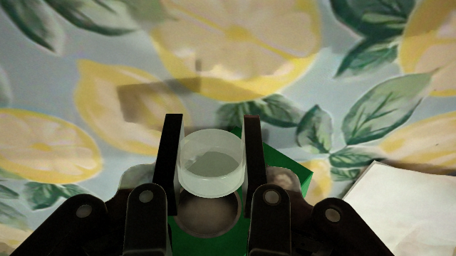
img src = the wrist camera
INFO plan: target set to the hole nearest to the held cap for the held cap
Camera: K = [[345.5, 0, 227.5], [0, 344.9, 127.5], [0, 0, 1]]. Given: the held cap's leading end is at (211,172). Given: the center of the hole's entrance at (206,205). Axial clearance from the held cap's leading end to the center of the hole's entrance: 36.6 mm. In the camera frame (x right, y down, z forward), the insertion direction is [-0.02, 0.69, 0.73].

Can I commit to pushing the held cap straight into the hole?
No. Swing the held cap's tail end 7 degrees nearer to the camera, pivoting on its leading end. Move the held cap 3 mm to the left and 7 mm further from the camera. Then slide it straight in.

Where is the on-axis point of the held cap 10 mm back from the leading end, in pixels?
(211,154)

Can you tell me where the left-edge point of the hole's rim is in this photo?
(175,207)

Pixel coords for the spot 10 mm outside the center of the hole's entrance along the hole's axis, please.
(206,194)

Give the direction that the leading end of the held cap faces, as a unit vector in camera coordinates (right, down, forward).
[-0.02, 0.77, 0.64]

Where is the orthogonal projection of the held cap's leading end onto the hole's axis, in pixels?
(204,159)

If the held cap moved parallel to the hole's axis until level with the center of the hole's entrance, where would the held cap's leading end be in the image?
(212,217)
